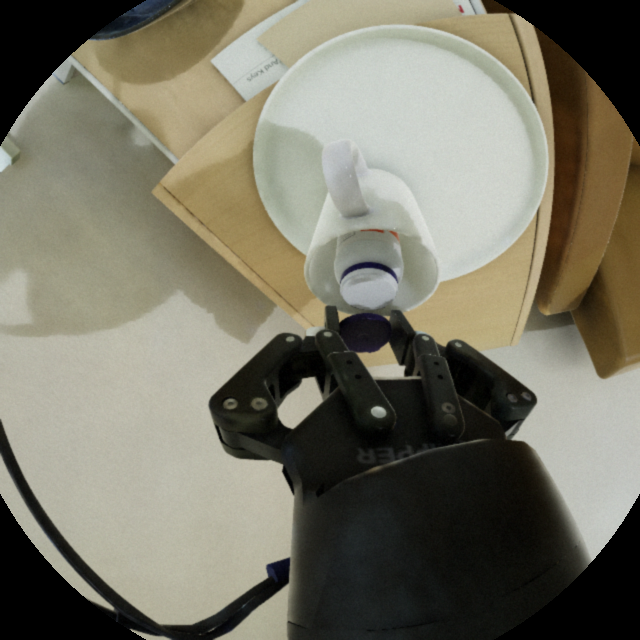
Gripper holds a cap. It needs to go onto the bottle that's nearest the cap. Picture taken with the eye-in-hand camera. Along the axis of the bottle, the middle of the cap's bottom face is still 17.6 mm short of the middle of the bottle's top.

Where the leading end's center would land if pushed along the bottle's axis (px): (364, 310)
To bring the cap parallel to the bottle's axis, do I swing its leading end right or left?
Right
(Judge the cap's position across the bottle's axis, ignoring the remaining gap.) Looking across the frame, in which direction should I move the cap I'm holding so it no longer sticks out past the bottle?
To the right.
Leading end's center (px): (363, 332)
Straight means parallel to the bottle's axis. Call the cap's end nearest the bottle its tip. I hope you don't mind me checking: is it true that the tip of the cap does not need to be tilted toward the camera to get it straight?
No
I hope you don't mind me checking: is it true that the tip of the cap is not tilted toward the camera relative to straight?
Yes
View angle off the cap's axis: 53°
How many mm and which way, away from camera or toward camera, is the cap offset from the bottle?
18 mm away from the camera.
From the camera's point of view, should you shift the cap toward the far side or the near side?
The near side
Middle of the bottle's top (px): (369, 295)
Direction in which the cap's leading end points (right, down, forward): [0.02, -0.76, 0.65]
